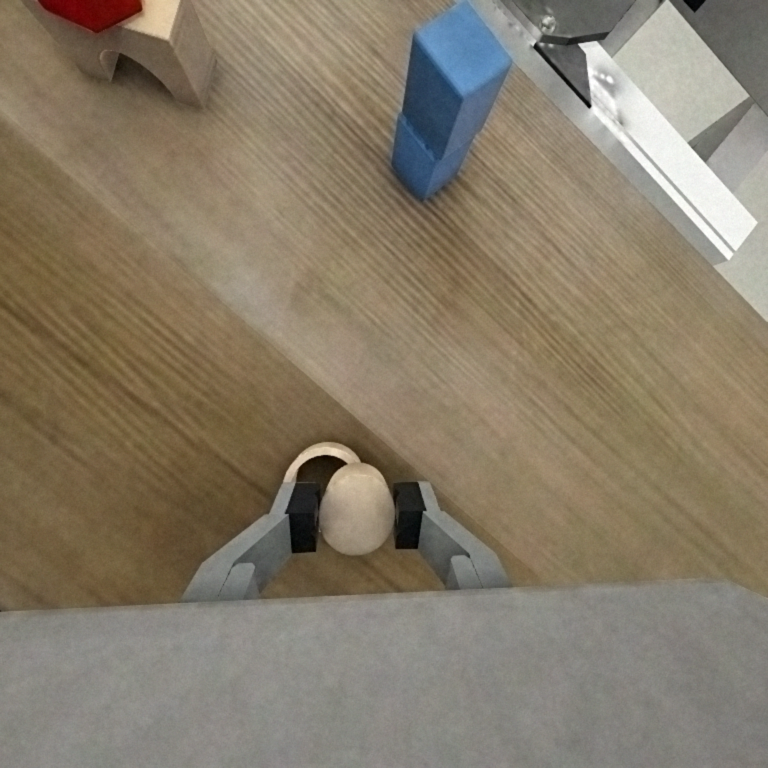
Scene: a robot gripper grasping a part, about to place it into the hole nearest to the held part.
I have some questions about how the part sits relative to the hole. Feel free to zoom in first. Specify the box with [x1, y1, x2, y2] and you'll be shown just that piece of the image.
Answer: [190, 370, 420, 600]
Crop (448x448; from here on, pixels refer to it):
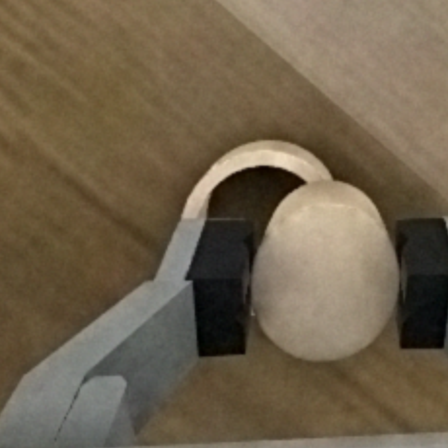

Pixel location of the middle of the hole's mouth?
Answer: [261, 232]

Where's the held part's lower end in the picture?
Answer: [325, 239]

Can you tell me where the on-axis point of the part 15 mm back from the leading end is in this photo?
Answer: [325, 259]

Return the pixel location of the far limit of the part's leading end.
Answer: [316, 301]

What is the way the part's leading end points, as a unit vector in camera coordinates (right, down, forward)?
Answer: [-0.10, 0.13, 0.99]

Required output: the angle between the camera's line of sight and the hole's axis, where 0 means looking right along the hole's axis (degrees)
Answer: 21.0

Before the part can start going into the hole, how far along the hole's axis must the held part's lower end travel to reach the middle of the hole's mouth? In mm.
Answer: 2 mm

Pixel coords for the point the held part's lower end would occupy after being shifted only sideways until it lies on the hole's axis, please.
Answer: [260, 235]

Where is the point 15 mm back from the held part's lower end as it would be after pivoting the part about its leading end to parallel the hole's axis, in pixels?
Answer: [326, 266]

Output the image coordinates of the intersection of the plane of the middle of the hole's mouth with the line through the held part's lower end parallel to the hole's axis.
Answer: [325, 236]

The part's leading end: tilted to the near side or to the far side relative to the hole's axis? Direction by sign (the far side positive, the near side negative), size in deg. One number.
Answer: 5.7

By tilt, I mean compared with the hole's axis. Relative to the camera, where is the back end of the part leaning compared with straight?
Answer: Toward the camera

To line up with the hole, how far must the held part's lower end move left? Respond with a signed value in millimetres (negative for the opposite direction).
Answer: 16
